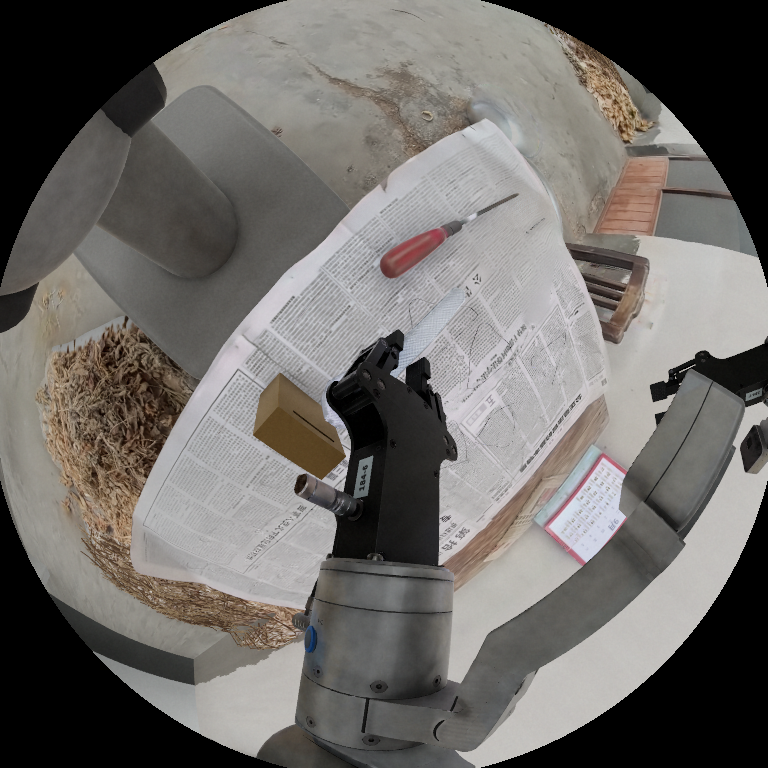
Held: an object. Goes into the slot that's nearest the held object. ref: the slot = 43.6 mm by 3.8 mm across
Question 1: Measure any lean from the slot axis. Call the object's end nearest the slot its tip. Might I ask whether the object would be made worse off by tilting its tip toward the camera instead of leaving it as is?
No

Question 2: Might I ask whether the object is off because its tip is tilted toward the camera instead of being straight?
No

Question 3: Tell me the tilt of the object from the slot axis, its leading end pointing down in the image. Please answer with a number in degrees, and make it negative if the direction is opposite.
0

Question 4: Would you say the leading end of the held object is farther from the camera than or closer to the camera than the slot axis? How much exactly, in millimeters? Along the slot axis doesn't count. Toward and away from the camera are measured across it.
Hard to tell from this view: probably between 5.0 mm farther and 16.0 mm farther. A closer look or another angle would help.
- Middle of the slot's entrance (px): [314, 427]
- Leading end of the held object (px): [330, 424]
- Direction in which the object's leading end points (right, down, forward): [-0.71, 0.70, 0.12]
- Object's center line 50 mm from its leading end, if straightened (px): [375, 379]
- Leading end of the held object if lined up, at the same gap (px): [322, 419]
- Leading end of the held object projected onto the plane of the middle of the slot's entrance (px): [323, 432]
